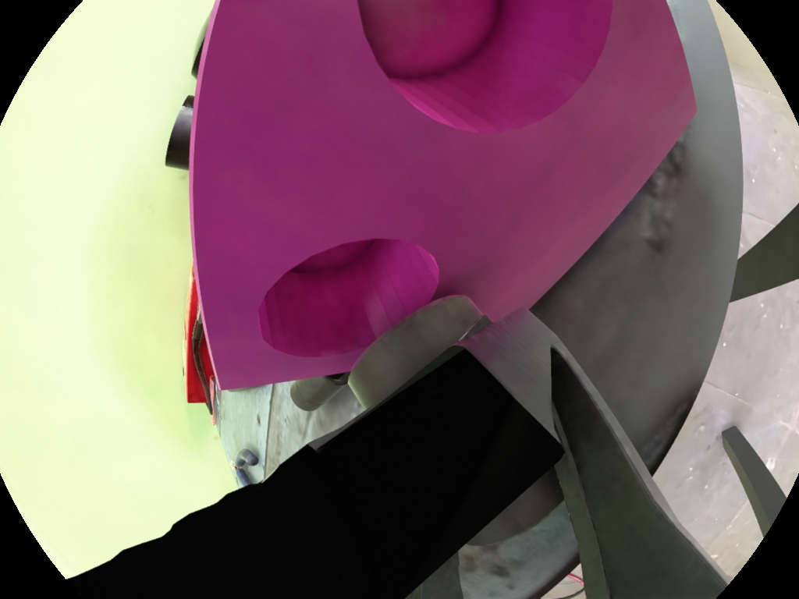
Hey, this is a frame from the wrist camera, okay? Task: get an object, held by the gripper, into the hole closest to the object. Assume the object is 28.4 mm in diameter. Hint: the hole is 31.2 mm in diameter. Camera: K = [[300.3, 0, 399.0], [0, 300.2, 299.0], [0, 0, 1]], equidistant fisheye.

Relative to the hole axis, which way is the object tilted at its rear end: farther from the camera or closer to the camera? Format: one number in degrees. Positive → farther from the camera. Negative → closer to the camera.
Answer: 6
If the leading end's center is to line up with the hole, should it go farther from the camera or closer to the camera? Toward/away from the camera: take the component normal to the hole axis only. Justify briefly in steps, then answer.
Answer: Leading end at [408, 340], hole at [352, 310]
Gap along the axis ≈ 4.0 mm
Pushed straight in, it lands at [400, 324]
Its miss has a component of 31.2 px farther from the camera
Scale that way ≈ 2.57 px/mm
Offset = 31.2 / 2.57 = 12.1 mm
Answer: closer
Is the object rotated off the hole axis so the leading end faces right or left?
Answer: left
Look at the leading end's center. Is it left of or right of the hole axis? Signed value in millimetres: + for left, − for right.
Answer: -7.0
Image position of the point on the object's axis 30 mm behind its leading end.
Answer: [501, 465]
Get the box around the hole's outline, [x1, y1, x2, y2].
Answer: [257, 238, 439, 357]
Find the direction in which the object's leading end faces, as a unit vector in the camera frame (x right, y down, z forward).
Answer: [-0.56, -0.74, 0.37]
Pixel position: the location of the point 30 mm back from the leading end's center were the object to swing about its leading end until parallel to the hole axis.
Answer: [476, 484]
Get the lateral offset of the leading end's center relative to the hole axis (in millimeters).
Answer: 14.0 mm
